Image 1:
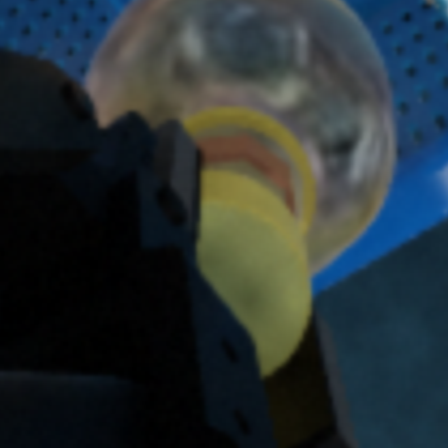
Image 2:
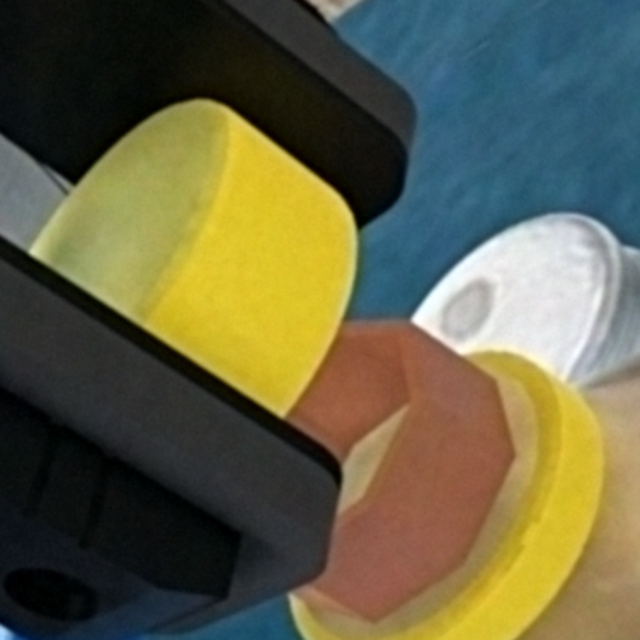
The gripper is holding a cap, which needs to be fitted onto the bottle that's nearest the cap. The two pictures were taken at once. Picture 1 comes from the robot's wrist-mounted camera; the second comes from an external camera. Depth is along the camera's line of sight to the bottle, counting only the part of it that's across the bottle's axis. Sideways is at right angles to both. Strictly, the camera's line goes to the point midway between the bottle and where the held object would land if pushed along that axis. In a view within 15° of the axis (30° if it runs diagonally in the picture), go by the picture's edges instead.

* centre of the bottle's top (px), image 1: [229, 219]
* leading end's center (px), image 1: [213, 256]
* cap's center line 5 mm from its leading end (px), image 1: [212, 271]
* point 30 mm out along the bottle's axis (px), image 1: [224, 300]
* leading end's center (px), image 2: [223, 357]
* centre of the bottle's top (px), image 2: [313, 440]
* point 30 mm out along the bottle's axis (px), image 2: [17, 251]
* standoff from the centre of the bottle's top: 12.0 mm
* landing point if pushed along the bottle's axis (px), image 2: [336, 430]
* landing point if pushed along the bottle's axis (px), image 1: [216, 226]
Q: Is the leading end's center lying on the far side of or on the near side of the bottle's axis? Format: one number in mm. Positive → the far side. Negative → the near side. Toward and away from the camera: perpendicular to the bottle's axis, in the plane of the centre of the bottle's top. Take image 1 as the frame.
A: 1.6
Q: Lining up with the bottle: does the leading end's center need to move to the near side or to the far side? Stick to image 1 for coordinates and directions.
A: near side
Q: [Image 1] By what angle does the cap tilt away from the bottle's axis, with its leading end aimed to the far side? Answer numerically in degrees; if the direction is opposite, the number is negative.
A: -2
